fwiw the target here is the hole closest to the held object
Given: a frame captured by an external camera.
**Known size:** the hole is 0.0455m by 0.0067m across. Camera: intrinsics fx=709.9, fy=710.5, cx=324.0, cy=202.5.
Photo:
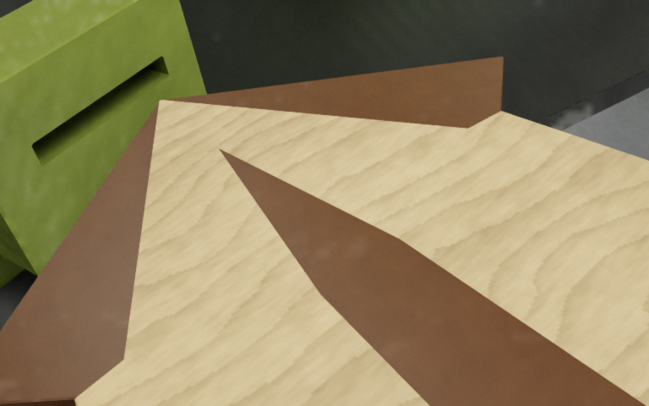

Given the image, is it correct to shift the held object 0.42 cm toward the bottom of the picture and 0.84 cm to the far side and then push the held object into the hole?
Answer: No. Tilt the held object's tail end 14° toward the top of the picture and 8° to the far side, pivoting on its leading end. Then make that move, and push it straight in.
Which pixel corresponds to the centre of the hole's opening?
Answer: (105, 107)
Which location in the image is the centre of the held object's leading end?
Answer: (162, 108)
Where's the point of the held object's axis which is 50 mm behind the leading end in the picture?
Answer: (293, 217)
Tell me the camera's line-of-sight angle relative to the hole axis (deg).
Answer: 40°
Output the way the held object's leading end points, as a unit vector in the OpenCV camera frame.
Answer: [-0.63, -0.49, 0.60]
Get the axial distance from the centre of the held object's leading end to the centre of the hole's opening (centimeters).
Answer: 2.85 cm
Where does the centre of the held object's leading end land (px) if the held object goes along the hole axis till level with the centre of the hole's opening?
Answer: (85, 83)
